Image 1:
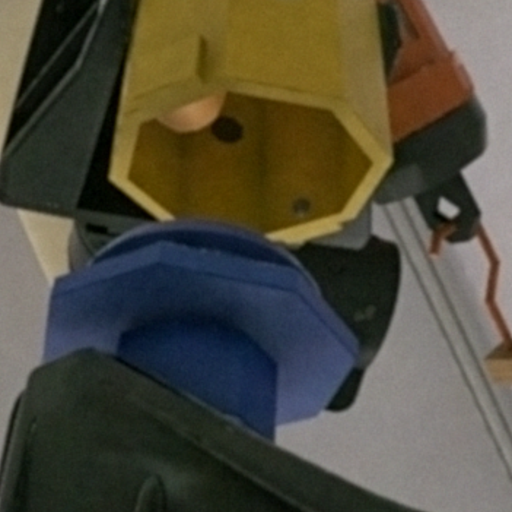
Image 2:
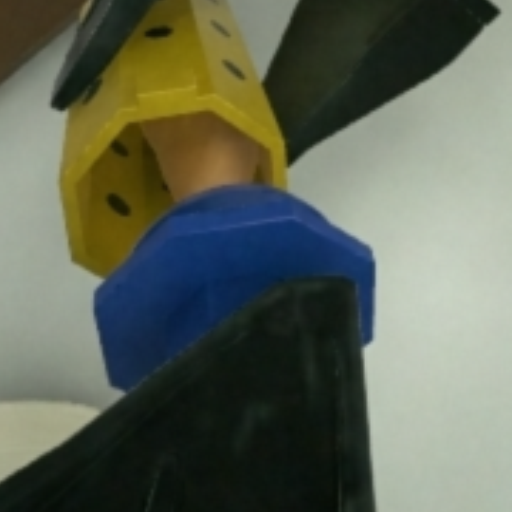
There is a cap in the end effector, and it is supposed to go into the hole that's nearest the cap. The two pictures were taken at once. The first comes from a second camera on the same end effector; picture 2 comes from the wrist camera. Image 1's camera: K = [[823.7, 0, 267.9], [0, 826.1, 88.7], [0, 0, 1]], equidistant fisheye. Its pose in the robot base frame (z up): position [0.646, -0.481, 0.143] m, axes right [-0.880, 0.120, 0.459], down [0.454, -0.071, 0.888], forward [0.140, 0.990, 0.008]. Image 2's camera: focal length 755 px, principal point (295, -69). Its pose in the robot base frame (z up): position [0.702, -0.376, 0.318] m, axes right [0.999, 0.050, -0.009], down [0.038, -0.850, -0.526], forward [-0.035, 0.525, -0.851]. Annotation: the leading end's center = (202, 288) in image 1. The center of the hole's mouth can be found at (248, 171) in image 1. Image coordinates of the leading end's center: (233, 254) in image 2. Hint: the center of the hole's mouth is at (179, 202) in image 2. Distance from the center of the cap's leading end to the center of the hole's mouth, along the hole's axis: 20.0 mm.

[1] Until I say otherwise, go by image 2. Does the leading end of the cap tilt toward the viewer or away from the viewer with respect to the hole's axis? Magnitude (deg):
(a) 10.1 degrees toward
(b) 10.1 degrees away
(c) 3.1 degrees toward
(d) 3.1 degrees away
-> a

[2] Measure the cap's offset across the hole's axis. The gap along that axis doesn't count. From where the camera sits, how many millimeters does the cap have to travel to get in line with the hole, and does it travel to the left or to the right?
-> 8.6 mm, to the left

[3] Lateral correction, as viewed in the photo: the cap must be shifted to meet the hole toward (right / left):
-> Left

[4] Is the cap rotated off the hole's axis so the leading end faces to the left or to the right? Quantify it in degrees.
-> right, 4.2 degrees

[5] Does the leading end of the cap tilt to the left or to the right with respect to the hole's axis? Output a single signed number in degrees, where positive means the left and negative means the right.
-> -4.2
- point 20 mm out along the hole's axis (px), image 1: (245, 275)
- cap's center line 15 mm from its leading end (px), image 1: (193, 365)
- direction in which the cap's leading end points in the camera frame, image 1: [0.04, -0.63, 0.78]
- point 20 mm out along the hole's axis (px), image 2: (187, 266)
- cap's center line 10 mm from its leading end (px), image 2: (238, 300)
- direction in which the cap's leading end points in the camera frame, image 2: [-0.17, -0.43, 0.89]
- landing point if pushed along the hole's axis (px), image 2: (219, 191)
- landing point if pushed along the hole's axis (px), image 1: (208, 187)

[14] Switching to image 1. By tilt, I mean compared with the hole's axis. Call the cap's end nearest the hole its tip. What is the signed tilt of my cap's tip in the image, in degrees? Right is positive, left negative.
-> 2.6°

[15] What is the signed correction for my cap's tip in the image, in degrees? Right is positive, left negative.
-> -2.6°

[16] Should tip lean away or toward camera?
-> toward

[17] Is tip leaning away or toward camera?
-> away
